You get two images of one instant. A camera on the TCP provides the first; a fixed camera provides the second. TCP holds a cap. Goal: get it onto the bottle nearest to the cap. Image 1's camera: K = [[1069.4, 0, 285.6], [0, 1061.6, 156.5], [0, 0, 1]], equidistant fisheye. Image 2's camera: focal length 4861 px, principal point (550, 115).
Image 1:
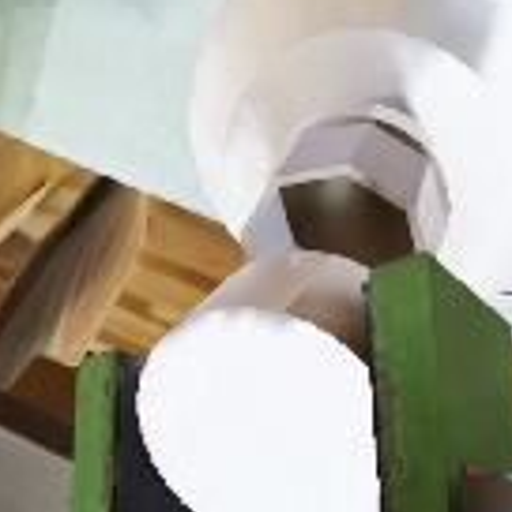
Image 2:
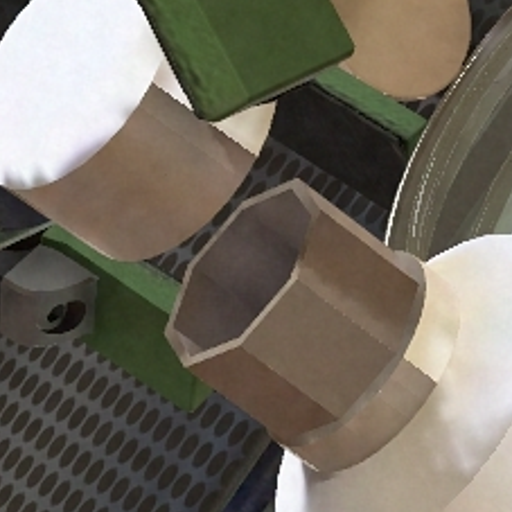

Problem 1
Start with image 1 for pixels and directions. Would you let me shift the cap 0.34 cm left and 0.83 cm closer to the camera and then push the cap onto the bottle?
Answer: Not yet. Tilt the cap's tail end 9° right and 2° farther from the camera, pivoting on its leading end. Then make that move, and guide it straight on.
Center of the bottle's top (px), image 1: (334, 254)
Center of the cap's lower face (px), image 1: (317, 367)
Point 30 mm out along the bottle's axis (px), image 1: (286, 371)
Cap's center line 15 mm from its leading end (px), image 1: (275, 422)
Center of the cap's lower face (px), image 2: (179, 142)
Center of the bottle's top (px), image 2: (240, 271)
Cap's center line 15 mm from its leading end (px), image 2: (93, 82)
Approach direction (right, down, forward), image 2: [0.70, 0.56, 0.45]
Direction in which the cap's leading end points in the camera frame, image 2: [0.64, 0.49, 0.59]
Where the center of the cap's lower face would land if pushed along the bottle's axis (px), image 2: (269, 210)
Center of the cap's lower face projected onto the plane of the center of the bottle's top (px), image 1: (338, 311)
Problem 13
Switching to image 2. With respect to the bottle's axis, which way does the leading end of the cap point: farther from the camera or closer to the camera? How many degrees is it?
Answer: 9° farther
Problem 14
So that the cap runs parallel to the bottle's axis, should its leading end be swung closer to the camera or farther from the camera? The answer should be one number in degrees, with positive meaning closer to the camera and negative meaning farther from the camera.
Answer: 9
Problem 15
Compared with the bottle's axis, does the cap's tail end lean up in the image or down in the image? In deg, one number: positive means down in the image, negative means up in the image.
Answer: 2
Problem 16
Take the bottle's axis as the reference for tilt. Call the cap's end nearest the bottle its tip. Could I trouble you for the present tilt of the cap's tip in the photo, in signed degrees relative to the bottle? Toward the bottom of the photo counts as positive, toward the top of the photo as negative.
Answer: -2°
